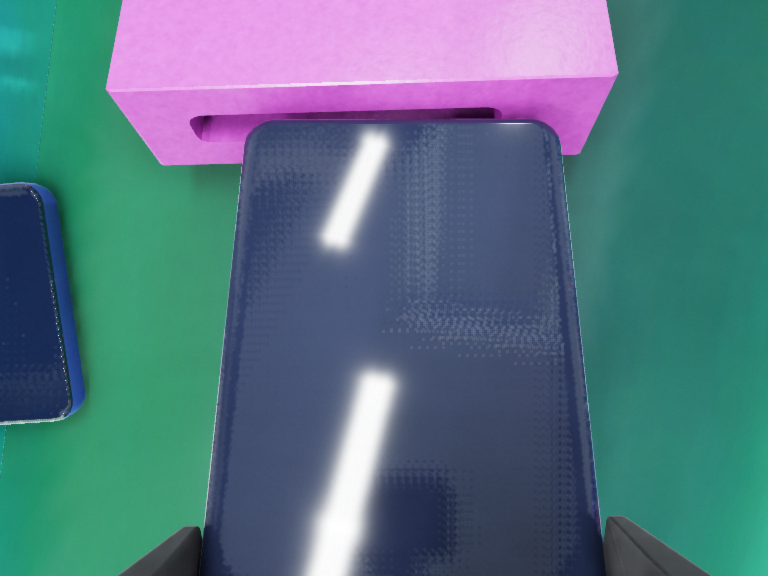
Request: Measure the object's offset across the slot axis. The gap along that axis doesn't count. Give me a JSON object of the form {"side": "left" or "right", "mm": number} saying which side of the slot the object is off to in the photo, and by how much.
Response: {"side": "right", "mm": 13}
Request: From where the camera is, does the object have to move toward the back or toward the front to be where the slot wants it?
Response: back
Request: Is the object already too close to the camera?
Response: Yes
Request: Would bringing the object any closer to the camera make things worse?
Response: Yes
